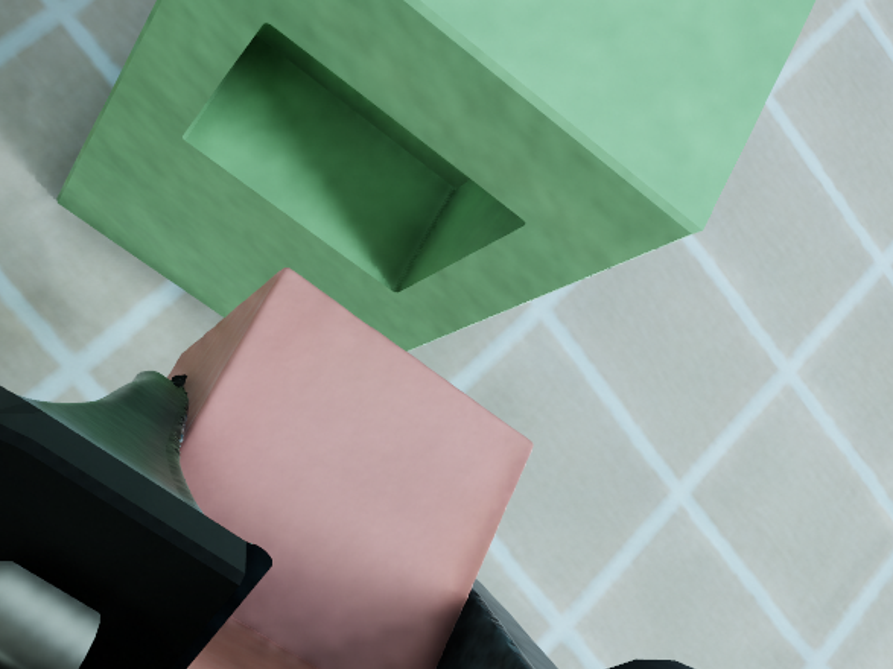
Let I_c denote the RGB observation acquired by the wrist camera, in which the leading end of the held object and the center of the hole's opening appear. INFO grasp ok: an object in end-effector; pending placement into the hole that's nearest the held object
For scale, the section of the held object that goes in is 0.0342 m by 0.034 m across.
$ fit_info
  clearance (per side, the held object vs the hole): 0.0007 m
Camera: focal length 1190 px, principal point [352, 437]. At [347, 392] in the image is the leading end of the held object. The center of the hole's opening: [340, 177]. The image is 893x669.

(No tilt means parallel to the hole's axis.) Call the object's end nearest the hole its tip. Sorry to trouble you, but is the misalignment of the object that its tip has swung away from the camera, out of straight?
Yes
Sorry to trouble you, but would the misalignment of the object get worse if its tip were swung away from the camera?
Yes
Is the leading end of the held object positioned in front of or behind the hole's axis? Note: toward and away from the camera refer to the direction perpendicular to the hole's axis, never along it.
behind
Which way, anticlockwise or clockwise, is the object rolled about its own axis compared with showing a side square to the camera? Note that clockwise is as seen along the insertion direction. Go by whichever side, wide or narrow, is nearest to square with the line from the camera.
clockwise
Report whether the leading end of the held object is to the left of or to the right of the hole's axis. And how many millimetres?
13.8 mm right
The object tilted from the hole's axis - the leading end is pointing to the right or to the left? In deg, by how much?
1.3 degrees left
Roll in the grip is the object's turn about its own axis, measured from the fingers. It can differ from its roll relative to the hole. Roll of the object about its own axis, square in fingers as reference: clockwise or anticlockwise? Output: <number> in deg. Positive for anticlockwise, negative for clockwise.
1.0
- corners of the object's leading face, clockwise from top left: [183, 348], [287, 261], [538, 442], [393, 491]
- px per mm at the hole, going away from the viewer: 3.9
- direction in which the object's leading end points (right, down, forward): [0.43, -0.82, 0.39]
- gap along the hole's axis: 22.0 mm
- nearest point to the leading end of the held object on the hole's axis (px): [249, 324]
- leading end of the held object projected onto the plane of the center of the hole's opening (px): [431, 245]
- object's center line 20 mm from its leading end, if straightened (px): [264, 537]
